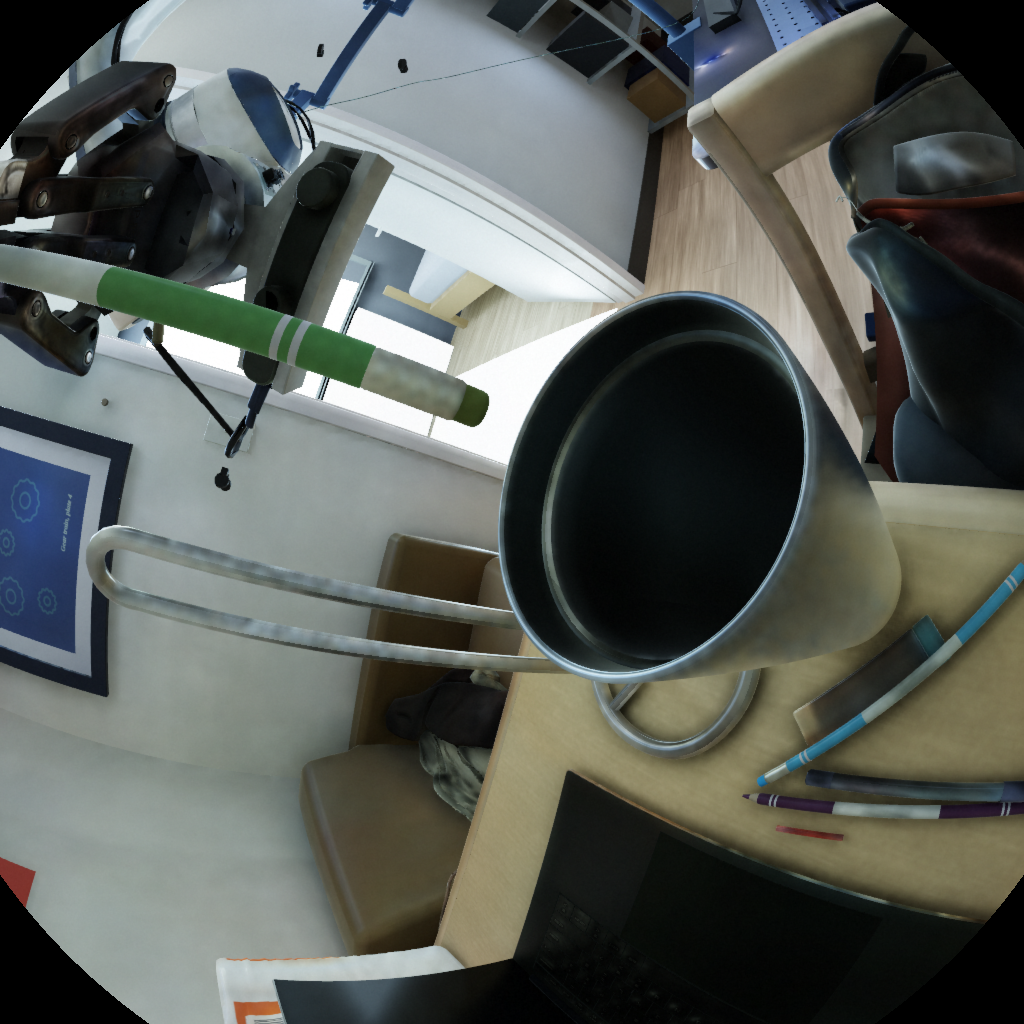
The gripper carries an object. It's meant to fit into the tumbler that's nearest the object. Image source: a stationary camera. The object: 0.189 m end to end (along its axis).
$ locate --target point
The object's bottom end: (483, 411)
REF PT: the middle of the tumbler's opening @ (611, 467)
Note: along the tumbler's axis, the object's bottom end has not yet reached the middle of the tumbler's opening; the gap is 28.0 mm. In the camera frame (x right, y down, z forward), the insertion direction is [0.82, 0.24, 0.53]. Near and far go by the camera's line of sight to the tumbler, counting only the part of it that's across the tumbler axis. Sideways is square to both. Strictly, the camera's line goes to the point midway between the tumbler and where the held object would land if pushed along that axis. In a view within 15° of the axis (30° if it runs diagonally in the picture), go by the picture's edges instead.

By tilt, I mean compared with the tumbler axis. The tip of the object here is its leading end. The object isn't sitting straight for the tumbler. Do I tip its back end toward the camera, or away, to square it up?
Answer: Toward
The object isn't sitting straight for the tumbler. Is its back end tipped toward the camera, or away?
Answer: Away
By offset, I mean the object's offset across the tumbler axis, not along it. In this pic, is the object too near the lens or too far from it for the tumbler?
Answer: Too far
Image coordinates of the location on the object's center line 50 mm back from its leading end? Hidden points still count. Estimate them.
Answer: (192, 309)
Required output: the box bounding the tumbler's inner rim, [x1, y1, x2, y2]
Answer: [501, 296, 802, 672]
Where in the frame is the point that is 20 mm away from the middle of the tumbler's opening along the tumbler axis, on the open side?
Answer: (528, 431)
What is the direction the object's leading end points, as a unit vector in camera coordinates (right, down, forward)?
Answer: [0.87, 0.29, 0.39]
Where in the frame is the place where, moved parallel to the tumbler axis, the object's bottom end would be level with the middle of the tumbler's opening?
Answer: (607, 464)
